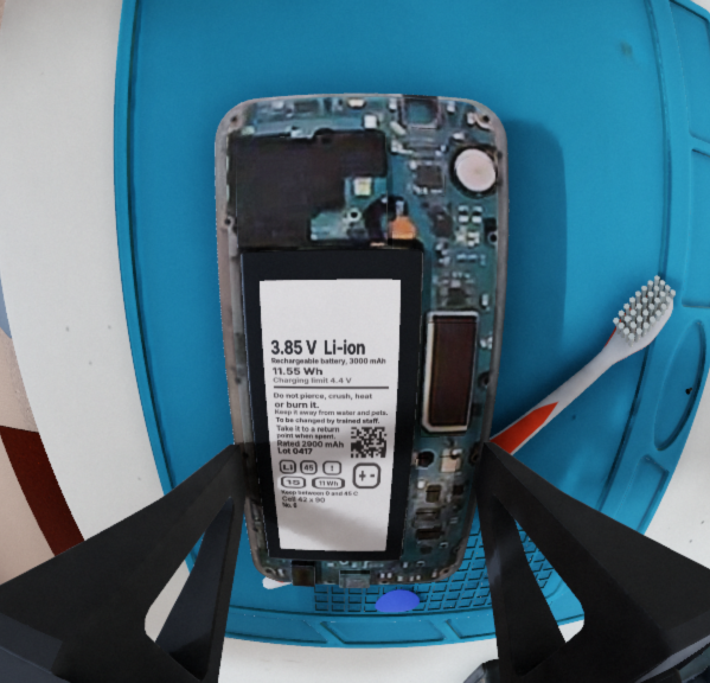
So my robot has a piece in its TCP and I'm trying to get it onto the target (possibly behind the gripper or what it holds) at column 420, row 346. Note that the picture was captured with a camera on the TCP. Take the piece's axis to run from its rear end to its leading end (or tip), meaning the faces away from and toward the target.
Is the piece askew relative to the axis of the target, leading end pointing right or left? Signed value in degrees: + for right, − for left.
-1.0
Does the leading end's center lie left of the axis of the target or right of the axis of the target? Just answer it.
Left
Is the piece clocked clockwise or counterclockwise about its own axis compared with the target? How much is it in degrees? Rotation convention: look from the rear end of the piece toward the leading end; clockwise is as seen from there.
Counterclockwise, 0.6°
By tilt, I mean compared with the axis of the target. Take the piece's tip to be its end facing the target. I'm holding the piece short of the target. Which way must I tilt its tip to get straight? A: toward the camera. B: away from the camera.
A
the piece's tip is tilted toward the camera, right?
no
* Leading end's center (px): [363, 389]
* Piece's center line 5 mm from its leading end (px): [364, 397]
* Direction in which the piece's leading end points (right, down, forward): [0.06, -0.26, 0.96]
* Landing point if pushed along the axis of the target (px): [361, 355]
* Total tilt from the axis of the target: 3.0°
